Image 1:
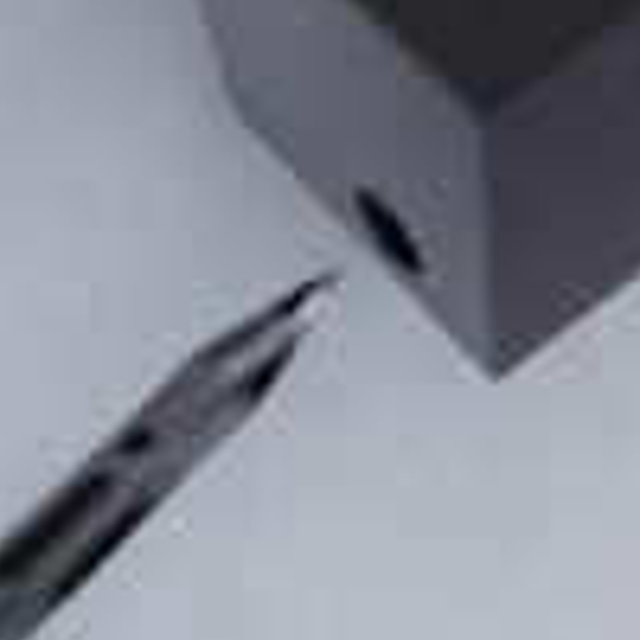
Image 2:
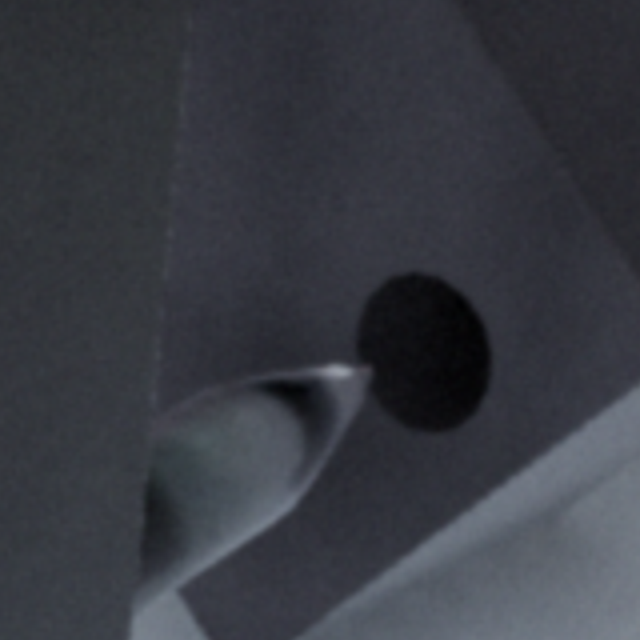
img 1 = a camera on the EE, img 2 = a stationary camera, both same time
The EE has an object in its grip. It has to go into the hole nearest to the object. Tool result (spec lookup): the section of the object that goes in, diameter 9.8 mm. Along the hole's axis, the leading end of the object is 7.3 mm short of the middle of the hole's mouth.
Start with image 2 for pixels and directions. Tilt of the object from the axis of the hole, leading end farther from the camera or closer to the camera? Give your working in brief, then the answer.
Leading end at (368, 373)
30 mm back along its center line: (151, 511)
If it were straight, that would be at (88, 481)
The difference has a component of 42.7 px closer to the camera
At about 10.79 px/mm, that's 42.7 / 10.79 = 4.0 mm
Its tail end leans asin(4.0 / 30) = 8° that way, so its leading end points farther from the camera
Final answer: farther

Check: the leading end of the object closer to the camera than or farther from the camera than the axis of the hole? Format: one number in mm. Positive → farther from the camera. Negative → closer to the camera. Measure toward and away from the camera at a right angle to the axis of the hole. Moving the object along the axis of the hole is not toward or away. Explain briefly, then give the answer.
Image 2: leading end at (368, 373), hole at (422, 353)
Image 1: leading end at (340, 267), hole at (388, 231)
Let g be the gap along the axis, d the offset away from image 2's camera, and s the offset downward in image 2
s ≈ -0.1 mm
In image 2 it looks 4.2 mm out along the axis: 0.61 g + 0.79 d = 4.2
In image 1 it looks 7.0 mm out along the axis: 0.96 g + 0.07 d + 0.27 s = 7.0
Solving: g = 7.3 mm, d = -0.4 mm
Final answer: -0.4

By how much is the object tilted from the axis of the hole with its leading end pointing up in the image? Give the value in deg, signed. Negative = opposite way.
6
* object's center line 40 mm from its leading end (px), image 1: (90, 511)
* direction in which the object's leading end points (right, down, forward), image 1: [0.71, -0.69, 0.14]
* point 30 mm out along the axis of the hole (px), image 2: (162, 454)
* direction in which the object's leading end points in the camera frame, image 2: [0.51, -0.39, 0.76]
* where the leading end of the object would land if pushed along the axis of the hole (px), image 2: (425, 351)
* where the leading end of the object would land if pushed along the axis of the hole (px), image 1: (390, 232)
